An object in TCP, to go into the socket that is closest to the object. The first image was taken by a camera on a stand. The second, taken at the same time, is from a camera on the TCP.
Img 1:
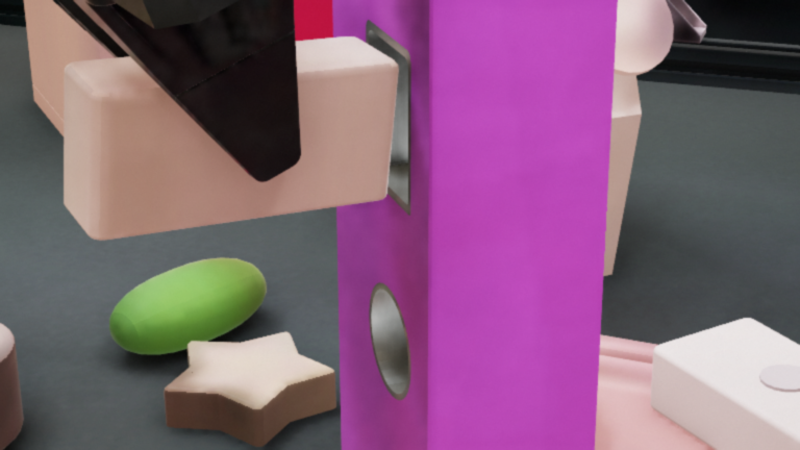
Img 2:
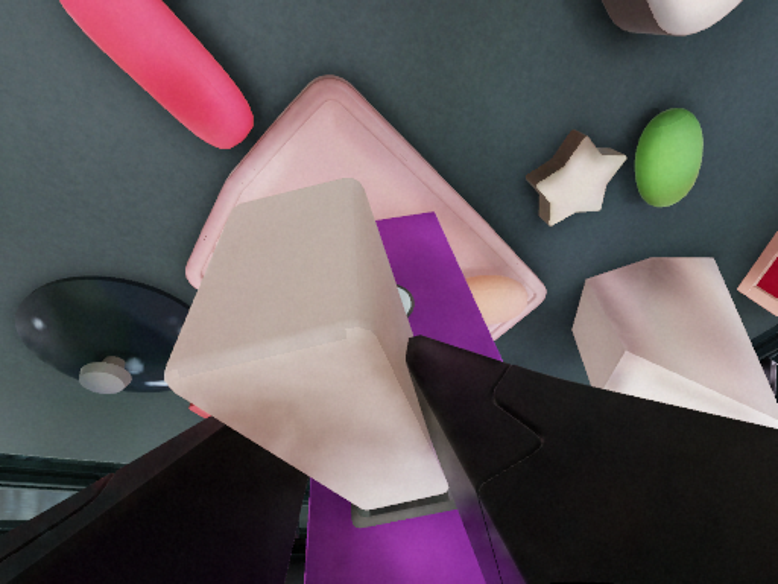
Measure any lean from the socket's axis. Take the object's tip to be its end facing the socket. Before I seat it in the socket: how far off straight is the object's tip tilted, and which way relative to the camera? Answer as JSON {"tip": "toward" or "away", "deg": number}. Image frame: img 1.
{"tip": "away", "deg": 10}
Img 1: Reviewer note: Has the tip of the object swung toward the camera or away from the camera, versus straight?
The tip has swung 10° away from the camera.
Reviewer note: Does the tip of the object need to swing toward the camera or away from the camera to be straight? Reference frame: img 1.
The tip needs to swing 10° toward the camera.
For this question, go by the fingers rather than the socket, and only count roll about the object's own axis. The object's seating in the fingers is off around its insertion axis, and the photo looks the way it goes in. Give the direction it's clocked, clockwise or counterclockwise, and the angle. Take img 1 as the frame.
clockwise, 3°
